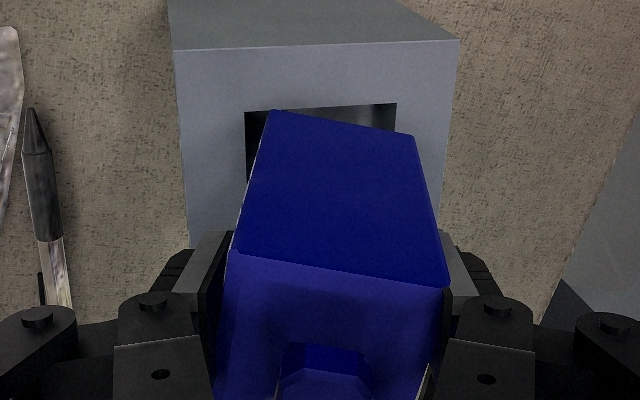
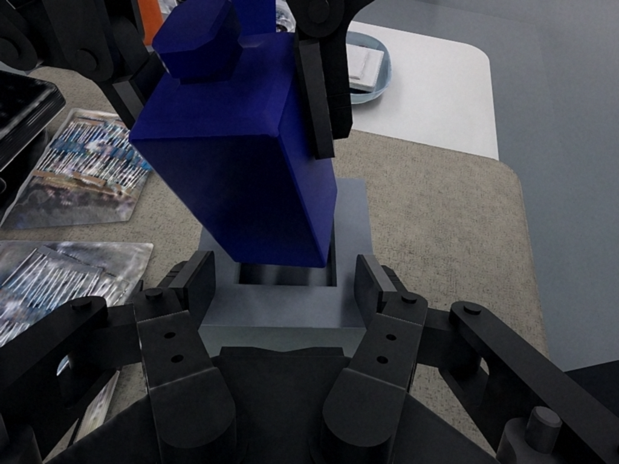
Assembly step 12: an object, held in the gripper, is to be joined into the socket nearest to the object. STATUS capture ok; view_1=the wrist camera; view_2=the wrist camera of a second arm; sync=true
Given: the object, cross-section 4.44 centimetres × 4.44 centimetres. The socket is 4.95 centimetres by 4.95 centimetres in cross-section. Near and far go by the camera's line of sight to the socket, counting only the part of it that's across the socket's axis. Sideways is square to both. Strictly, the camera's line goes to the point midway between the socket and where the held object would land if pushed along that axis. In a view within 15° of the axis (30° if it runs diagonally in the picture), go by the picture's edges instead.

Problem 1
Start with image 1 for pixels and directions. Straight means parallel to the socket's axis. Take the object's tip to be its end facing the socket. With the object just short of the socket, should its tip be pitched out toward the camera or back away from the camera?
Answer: Out toward the camera

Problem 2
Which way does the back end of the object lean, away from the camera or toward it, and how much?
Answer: Toward the camera, 7 degrees.

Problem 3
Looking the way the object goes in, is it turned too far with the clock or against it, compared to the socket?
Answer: With it

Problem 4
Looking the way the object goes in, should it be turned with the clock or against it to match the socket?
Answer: Against it

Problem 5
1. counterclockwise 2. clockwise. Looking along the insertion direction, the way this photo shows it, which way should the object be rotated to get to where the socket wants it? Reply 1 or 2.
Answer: 1

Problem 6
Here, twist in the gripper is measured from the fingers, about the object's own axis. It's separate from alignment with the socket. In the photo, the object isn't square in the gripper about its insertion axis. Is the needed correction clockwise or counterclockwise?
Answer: Counterclockwise

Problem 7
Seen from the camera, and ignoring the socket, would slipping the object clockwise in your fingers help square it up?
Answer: No

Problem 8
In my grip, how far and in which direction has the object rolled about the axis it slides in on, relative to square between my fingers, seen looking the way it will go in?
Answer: 11° clockwise

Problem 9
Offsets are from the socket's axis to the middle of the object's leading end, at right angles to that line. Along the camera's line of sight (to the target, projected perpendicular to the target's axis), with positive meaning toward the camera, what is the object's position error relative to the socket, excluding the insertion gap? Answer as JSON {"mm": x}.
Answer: {"mm": 2}

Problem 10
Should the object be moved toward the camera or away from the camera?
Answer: away from the camera

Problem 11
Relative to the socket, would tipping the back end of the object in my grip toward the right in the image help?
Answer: Yes

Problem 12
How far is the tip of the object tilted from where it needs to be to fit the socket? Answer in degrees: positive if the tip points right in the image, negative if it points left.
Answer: +14°

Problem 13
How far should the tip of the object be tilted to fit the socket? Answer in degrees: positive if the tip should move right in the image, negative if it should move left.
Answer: -14°
